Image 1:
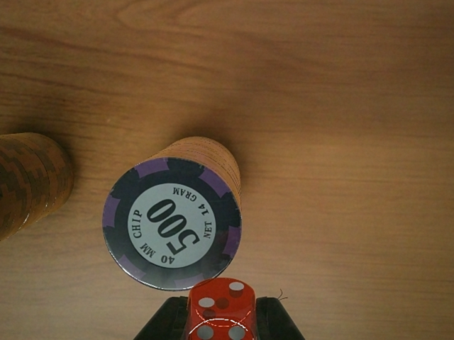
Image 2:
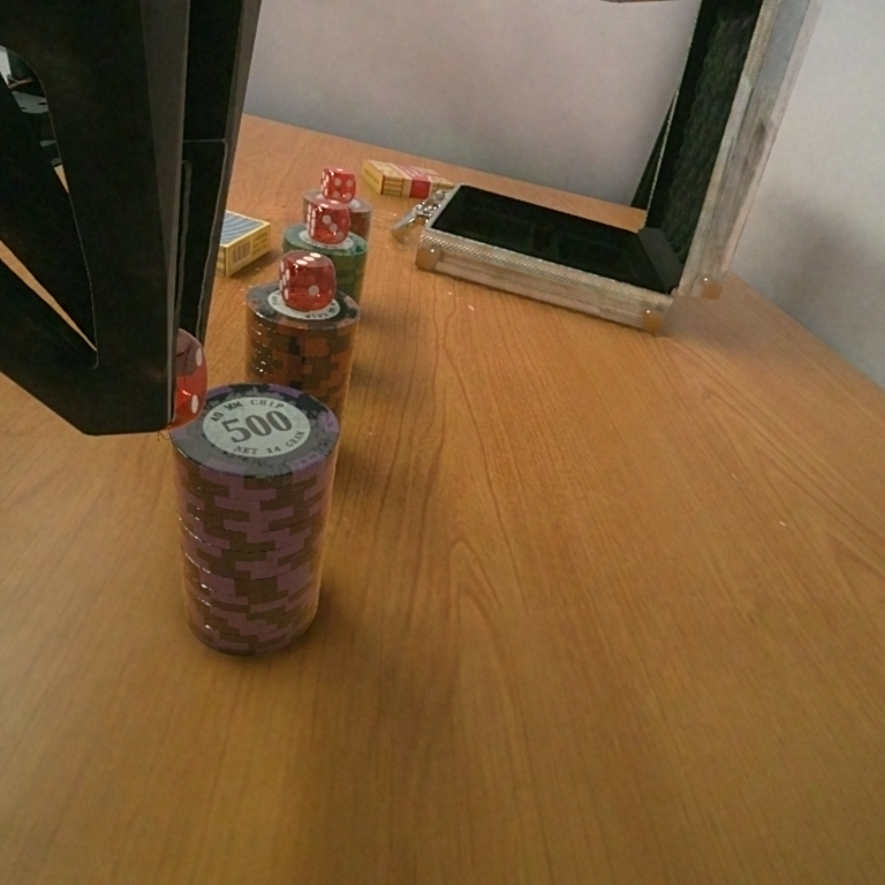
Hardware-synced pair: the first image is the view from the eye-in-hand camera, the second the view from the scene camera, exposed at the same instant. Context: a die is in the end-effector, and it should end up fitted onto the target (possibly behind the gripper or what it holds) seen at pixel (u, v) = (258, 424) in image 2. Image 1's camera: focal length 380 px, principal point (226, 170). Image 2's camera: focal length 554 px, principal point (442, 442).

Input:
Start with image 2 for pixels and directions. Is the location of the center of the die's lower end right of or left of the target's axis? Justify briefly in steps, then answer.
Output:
Leading end at (162, 410), target at (258, 424)
Gap along the axis ≈ 11.7 mm
Pushed straight on, it lands at (166, 453)
Its miss has a component of 92.0 px left
Scale that way ≈ 4.62 px/mm
Offset = 92.0 / 4.62 = 19.9 mm
Final answer: left
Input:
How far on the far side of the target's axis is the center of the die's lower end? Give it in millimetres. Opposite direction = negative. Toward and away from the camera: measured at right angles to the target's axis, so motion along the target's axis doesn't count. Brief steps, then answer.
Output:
Image 2: leading end at (162, 410), target at (258, 424)
Image 1: leading end at (222, 303), target at (171, 226)
Let g be the gap along the axis, d the offset away from image 2's camera, and s the offset to the right in image 2
s ≈ -19.9 mm
In image 2 it looks 2.2 mm out along the axis: 0.8 g + 0.59 d + 0.05 s = 2.2
In image 1 it looks 20.9 mm across the axis (right is positive): -0.75 d - 0.66 s = 20.9
Solving: g = 11.6 mm, d = -10.4 mm
Final answer: -10.4
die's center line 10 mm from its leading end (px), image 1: (221, 328)
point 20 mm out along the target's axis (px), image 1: (157, 253)
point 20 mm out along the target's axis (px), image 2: (260, 353)
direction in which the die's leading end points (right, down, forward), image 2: [-0.12, 0.79, 0.60]
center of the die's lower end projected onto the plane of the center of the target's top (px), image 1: (223, 282)
